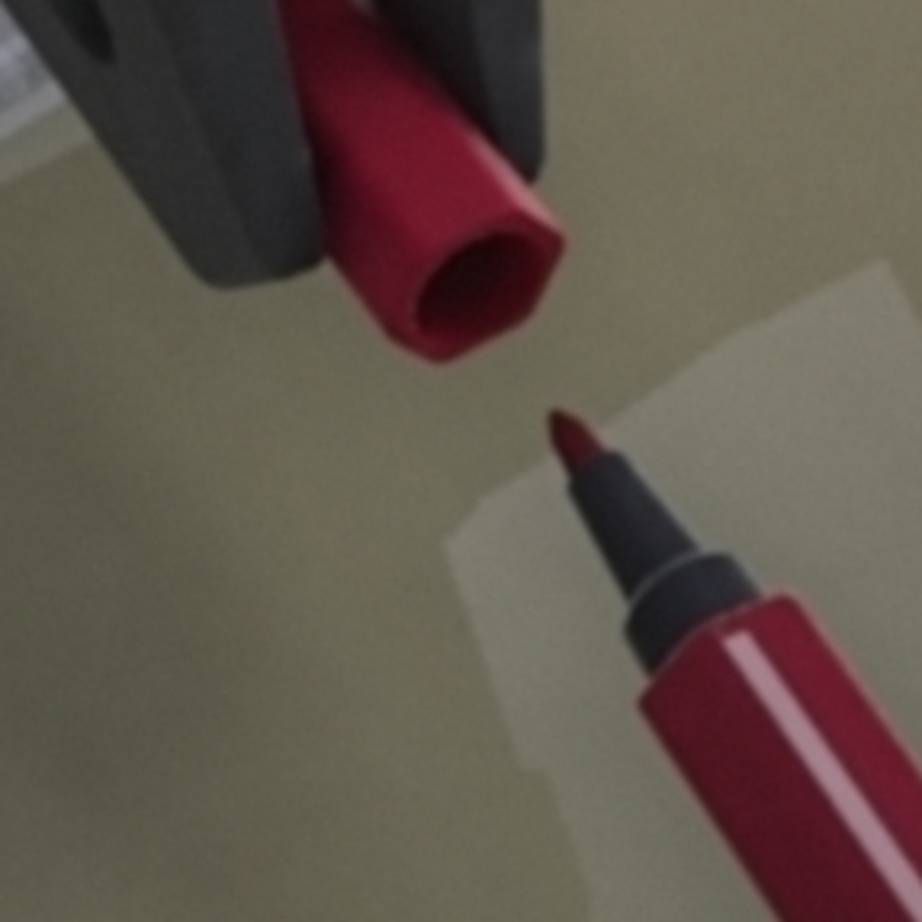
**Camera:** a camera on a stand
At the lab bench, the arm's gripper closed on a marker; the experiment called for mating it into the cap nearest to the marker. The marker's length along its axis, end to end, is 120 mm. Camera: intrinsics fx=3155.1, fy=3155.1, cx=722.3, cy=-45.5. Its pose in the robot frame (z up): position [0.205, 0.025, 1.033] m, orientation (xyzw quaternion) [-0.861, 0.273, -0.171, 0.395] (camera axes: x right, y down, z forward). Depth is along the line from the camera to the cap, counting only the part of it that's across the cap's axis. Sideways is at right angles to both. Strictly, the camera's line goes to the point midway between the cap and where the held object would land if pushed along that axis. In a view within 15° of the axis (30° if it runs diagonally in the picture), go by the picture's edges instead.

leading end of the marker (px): (551, 409)
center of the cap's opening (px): (478, 289)
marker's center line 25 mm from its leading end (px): (803, 775)
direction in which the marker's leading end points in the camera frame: [-0.53, -0.65, 0.54]
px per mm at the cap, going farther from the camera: 10.5
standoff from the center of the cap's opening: 7.6 mm
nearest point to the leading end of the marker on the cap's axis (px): (549, 380)
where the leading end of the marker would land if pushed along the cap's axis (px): (480, 319)

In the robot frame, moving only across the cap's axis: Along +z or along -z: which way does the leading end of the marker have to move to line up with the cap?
+z

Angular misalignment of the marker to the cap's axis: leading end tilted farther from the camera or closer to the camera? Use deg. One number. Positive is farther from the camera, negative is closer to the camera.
-5

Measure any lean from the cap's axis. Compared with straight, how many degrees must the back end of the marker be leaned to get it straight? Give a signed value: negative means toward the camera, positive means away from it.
-5°

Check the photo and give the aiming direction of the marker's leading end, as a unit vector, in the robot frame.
[0.07, 0.99, 0.12]

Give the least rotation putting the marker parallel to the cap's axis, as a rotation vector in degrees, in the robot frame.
[-6, 0, 0]

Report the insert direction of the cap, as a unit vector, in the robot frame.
[0.06, 1.00, 0.03]

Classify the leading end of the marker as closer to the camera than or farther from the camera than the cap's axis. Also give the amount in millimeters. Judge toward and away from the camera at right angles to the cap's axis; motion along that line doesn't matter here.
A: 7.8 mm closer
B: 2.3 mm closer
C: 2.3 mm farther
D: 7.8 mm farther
C

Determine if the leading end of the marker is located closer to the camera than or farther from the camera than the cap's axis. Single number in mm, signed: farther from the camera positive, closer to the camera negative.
2.3
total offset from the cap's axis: 2.5 mm
